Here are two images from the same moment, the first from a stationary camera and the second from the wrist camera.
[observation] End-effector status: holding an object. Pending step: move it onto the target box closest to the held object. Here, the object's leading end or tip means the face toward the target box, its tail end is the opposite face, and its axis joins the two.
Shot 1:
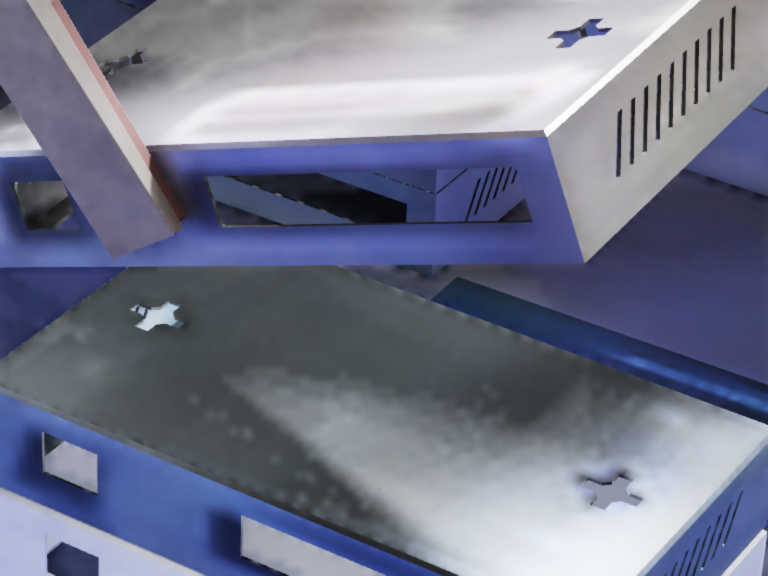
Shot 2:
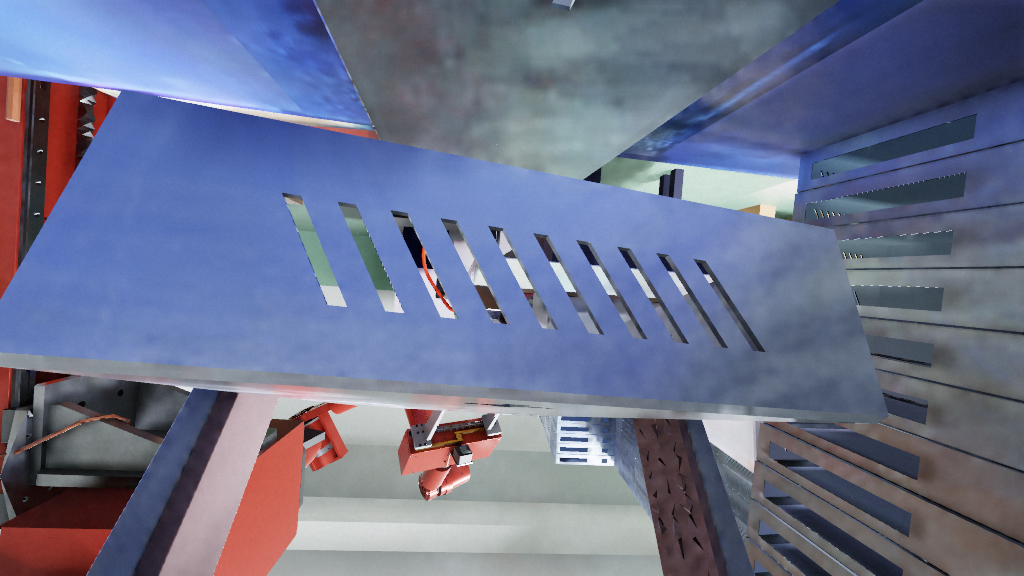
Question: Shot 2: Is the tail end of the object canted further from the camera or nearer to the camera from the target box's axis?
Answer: nearer
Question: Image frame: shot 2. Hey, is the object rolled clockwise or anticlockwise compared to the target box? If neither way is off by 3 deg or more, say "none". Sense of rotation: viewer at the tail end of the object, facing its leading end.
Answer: none
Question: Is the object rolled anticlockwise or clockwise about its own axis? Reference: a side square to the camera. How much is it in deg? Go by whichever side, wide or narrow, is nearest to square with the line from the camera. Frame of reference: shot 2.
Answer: clockwise, 6 deg
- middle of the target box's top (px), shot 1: (374, 402)
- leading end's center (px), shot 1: (374, 166)
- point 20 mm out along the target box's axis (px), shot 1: (378, 329)
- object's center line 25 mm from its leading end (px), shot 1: (341, 62)
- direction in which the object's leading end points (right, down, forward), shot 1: [0.29, 0.88, 0.38]
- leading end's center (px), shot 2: (471, 322)
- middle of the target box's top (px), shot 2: (505, 128)
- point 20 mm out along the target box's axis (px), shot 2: (501, 188)
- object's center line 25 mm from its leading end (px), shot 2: (464, 399)
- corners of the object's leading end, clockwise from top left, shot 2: (122, 89), (833, 229), (534, 364), (366, 349)
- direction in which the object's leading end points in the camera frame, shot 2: [0.05, -0.94, 0.34]
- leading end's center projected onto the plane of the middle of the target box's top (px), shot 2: (486, 126)
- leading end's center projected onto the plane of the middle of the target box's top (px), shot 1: (363, 416)
